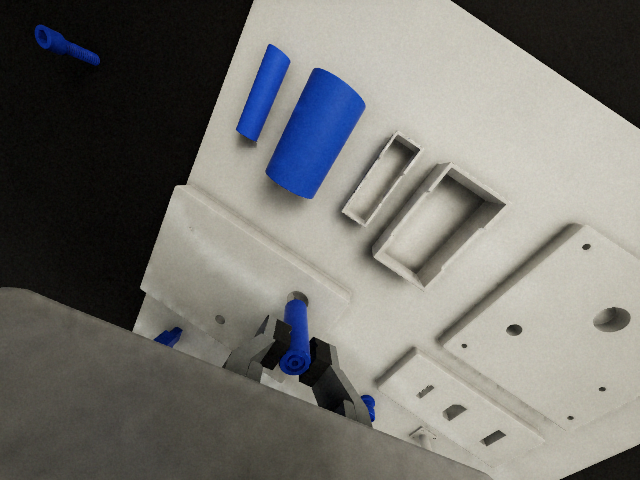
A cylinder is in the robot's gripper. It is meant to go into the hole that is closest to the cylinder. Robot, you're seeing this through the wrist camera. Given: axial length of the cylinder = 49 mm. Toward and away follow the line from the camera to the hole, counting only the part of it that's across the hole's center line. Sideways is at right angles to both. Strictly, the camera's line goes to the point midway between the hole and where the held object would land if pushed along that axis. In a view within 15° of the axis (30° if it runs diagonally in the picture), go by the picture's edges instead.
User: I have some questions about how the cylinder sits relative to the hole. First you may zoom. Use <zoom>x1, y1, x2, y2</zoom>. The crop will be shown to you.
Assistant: <zoom>230, 260, 350, 380</zoom>
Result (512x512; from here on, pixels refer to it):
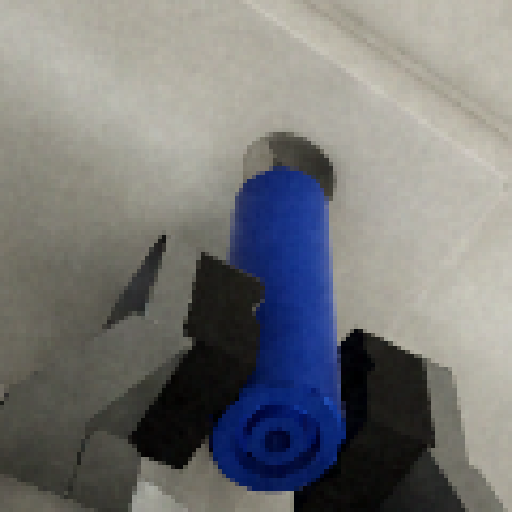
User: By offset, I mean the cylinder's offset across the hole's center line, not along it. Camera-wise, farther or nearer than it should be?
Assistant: Farther
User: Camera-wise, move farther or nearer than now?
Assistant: Nearer
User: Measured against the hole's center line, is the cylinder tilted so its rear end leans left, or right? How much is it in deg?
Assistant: 14.1 degrees right
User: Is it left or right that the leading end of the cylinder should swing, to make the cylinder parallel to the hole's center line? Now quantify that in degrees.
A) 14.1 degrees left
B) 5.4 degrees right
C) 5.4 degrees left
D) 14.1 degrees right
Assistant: D
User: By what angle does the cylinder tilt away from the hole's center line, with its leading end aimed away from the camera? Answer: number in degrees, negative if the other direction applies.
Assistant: 9.1
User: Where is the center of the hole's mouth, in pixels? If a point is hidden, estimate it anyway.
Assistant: [287, 176]
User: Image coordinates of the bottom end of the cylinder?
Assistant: [280, 208]
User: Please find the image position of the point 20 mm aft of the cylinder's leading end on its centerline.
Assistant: [279, 283]
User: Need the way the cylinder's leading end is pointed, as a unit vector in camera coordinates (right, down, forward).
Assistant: [-0.10, -0.25, 0.96]
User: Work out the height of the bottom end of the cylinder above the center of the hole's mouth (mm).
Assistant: 4.8
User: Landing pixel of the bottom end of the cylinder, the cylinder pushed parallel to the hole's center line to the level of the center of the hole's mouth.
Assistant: [288, 192]
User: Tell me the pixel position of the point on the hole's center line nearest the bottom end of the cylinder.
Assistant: [279, 191]
